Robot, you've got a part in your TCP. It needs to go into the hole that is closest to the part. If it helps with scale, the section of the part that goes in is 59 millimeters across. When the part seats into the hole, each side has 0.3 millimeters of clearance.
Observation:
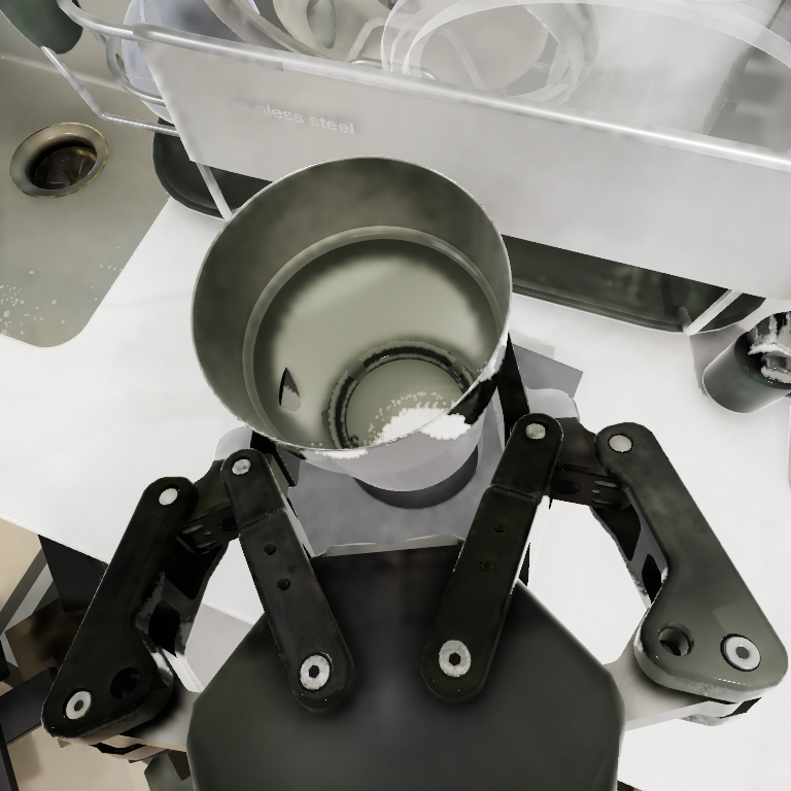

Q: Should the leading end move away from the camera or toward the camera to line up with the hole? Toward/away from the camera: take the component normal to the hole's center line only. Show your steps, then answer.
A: Leading end at [406, 416], hole at [412, 438]
Gap along the axis ≈ 29.8 mm
Pushed straight in, it lands at [406, 440]
Its miss has a component of 1.8 px toward the camera
Scale that way ≈ 2.26 px/mm
Offset = 1.8 / 2.26 = 0.8 mm
Answer: away
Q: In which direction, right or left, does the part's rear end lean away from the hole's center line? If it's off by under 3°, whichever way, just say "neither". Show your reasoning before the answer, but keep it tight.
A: Leading end at [406, 416]
50 mm back along its center line: [383, 369]
If it were straight, that would be at [405, 357]
The difference has a component of 22.0 px left
At about 3.45 px/mm, that's 22.0 / 3.45 = 6.4 mm
Its rear end leans asin(6.4 / 50) = 7° that way, so its leading end points right
Answer: left
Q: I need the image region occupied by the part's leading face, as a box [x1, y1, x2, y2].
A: [337, 350, 477, 487]
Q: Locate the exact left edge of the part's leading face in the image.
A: [337, 418]
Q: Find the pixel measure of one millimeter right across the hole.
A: 2.4
